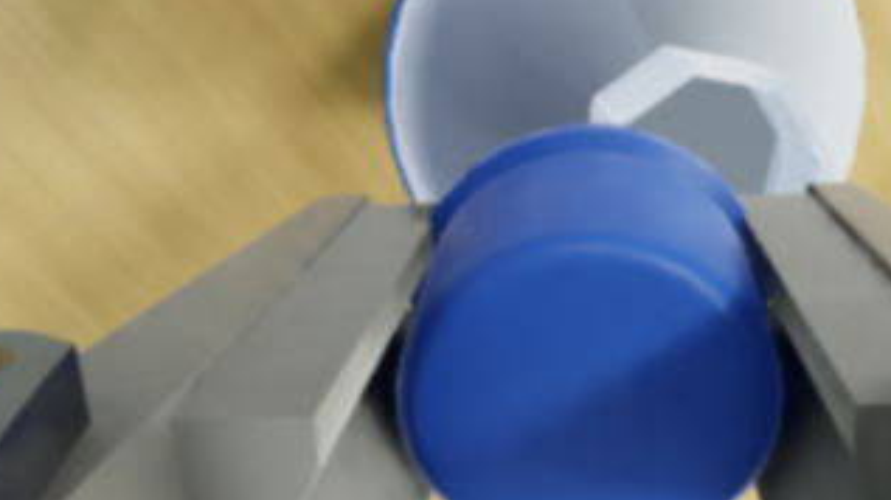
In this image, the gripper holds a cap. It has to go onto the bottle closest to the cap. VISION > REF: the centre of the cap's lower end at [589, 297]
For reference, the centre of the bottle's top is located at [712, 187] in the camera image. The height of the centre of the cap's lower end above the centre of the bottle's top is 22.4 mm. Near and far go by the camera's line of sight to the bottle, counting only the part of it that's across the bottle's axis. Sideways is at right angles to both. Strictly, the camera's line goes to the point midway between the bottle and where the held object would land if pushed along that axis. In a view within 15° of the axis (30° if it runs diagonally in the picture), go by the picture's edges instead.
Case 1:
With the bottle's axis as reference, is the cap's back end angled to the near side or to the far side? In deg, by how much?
Far side, 4°
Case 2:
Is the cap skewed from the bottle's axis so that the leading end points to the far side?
No
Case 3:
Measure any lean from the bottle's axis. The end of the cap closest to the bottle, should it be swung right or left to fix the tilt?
It should be swung left.
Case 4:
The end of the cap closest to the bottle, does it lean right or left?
It leans right.
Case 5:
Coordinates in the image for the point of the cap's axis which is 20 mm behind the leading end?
[589, 403]
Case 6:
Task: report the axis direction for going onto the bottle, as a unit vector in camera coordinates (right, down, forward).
[-0.09, -0.40, 0.91]
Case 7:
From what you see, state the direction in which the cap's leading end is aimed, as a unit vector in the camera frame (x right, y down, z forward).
[0.00, -0.52, 0.85]
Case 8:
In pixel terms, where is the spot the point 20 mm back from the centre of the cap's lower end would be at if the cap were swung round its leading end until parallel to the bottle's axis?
[613, 372]
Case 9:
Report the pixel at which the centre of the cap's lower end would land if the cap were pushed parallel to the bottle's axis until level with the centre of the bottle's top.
[571, 239]
